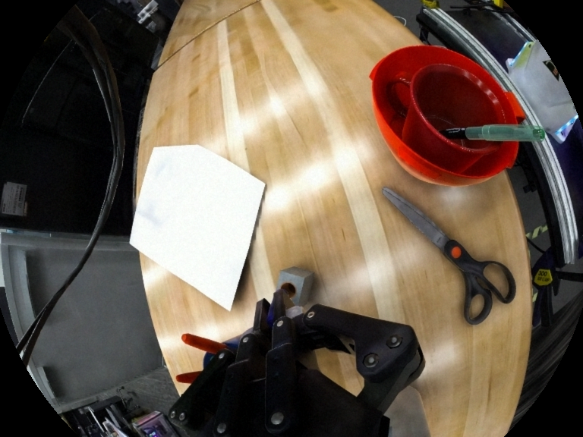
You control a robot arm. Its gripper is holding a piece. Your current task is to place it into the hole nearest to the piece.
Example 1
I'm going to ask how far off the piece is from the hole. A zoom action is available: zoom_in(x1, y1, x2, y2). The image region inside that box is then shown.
zoom_in(250, 250, 350, 350)
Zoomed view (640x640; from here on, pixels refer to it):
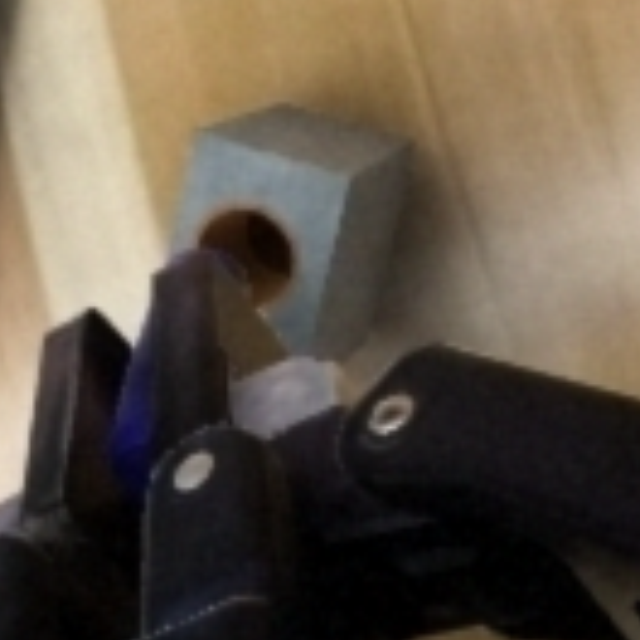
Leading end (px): (203, 287)
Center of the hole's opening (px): (244, 259)
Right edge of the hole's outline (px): (293, 263)
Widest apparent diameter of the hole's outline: 102 px
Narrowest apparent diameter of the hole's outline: 93 px
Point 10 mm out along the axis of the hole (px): (218, 274)
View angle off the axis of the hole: 24°
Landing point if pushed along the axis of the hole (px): (245, 263)
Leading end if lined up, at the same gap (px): (202, 283)
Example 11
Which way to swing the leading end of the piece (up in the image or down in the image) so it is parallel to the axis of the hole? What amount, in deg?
Can't tell exactly from this view: somewhere between 1° up and 31° down. I'd look again from closer, or from another side.
